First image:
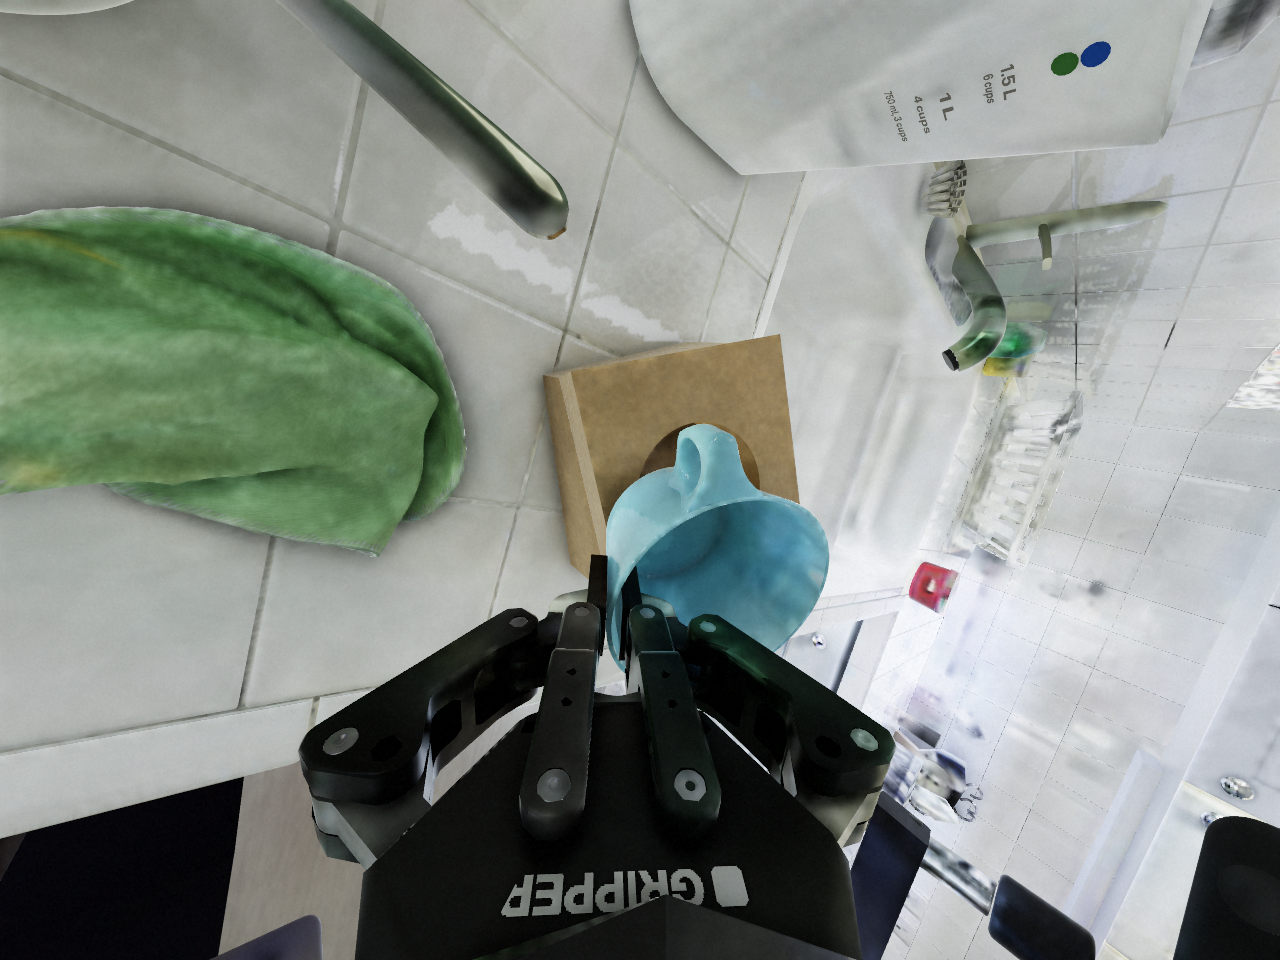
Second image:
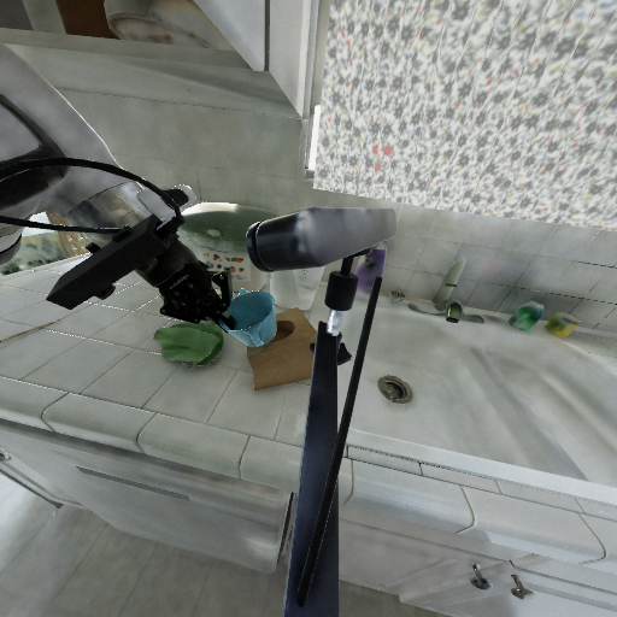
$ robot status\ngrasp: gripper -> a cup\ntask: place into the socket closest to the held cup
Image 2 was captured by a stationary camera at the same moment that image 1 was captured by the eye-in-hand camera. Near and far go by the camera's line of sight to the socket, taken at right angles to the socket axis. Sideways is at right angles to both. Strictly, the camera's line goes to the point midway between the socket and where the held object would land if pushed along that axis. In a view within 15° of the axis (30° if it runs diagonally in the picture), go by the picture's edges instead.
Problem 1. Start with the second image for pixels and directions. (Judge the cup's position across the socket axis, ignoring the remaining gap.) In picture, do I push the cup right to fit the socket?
Yes

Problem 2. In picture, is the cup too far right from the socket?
No

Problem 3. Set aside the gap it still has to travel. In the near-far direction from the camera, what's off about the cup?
It's too near the camera.

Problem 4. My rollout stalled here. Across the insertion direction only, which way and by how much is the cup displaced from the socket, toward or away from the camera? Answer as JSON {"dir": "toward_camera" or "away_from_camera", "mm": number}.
{"dir": "toward_camera", "mm": 6.0}

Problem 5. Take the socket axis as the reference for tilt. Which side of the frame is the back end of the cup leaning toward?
Left

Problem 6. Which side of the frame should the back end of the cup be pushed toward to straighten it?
Right

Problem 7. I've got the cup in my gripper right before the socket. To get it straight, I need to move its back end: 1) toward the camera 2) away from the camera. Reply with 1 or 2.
2

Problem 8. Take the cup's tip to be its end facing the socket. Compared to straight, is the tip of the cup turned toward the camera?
No
